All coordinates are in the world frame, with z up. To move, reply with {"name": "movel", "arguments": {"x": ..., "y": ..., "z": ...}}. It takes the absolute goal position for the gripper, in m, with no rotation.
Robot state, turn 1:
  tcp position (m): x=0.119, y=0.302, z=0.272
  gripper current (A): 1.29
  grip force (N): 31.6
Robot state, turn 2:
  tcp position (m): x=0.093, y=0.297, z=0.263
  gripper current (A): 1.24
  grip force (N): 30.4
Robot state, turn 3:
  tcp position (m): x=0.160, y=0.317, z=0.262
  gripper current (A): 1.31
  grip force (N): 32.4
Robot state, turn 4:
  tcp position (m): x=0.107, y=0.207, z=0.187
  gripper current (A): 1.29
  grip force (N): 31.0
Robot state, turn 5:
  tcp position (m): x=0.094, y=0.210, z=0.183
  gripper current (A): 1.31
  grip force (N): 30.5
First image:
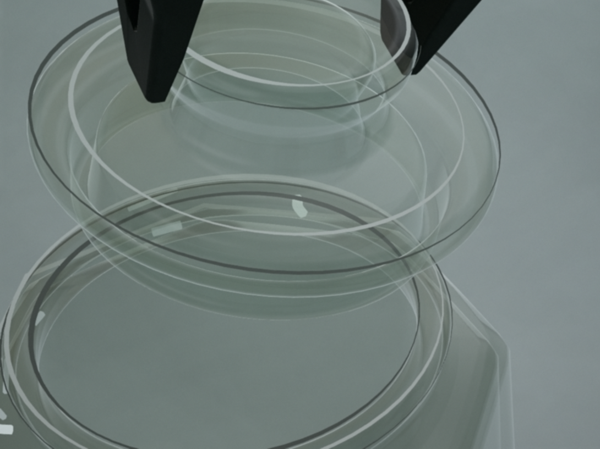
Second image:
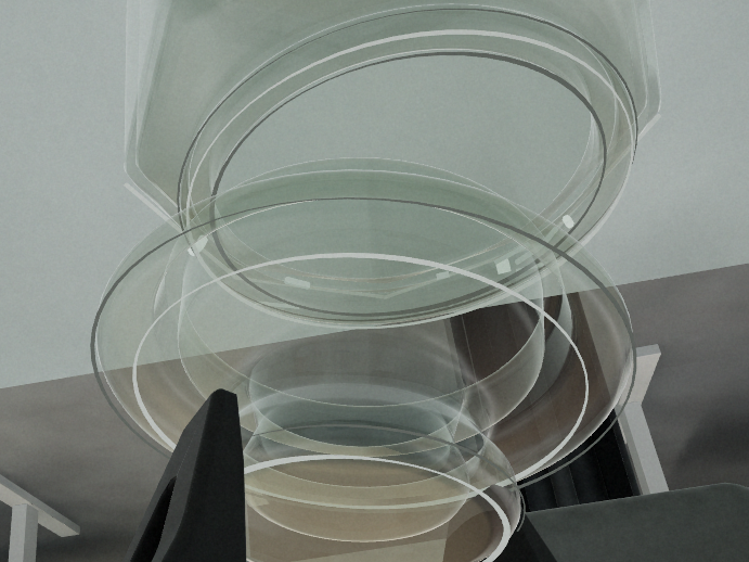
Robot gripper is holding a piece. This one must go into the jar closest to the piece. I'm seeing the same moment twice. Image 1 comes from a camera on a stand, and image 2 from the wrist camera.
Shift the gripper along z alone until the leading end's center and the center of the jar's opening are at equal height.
{"name": "movel", "arguments": {"x": 0.094, "y": 0.210, "z": 0.161}}

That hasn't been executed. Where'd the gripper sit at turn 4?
x=0.107, y=0.207, z=0.187
